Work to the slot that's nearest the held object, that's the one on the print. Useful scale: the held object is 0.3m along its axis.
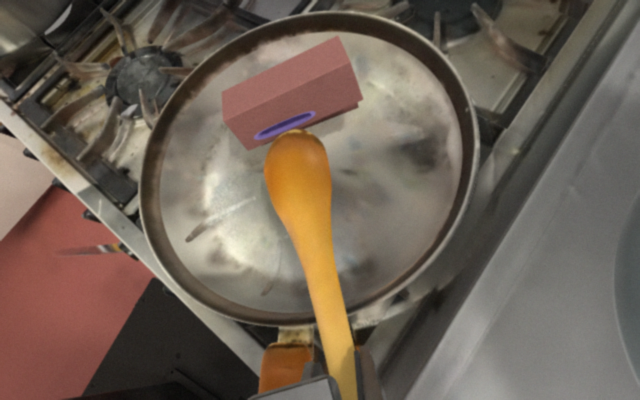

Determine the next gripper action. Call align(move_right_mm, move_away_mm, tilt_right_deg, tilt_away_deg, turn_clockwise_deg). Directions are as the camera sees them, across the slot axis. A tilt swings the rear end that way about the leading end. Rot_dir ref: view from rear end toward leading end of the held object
align(-0.8, -3.4, -1, -4, 0)
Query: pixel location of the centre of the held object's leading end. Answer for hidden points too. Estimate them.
(287, 132)
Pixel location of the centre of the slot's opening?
(284, 125)
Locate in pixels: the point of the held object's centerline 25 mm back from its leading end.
(293, 158)
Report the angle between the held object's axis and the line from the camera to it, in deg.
45°
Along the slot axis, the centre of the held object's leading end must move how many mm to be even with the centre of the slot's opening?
4.0 mm
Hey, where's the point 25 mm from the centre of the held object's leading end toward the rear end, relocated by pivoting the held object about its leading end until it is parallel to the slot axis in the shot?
(292, 157)
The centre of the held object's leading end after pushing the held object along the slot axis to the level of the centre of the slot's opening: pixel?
(286, 129)
